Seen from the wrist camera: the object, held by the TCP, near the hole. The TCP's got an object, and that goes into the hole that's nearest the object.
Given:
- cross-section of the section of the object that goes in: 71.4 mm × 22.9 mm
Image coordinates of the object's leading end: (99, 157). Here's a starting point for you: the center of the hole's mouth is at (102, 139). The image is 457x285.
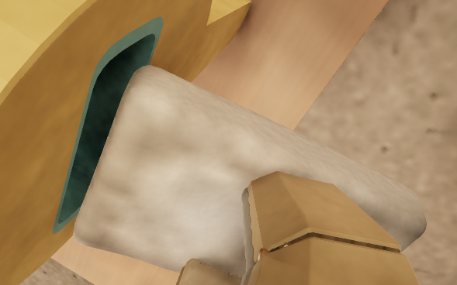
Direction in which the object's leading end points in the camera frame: [-0.88, -0.36, -0.32]
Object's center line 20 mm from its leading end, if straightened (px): (152, 192)
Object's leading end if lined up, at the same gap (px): (109, 144)
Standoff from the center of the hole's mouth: 3 mm
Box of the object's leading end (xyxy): [70, 66, 134, 231]
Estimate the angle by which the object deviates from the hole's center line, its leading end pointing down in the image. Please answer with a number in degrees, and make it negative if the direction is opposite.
14
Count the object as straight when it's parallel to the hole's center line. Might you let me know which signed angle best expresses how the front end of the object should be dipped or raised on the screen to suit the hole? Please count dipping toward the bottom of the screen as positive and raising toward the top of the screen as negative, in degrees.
-14°
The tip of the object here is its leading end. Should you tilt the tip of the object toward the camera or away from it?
away
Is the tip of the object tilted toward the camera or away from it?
toward
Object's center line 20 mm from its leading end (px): (159, 179)
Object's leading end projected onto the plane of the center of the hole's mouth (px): (91, 153)
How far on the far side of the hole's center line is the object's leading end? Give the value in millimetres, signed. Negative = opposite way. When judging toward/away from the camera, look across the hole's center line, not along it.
0
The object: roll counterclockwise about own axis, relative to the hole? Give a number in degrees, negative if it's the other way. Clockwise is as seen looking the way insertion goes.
-4
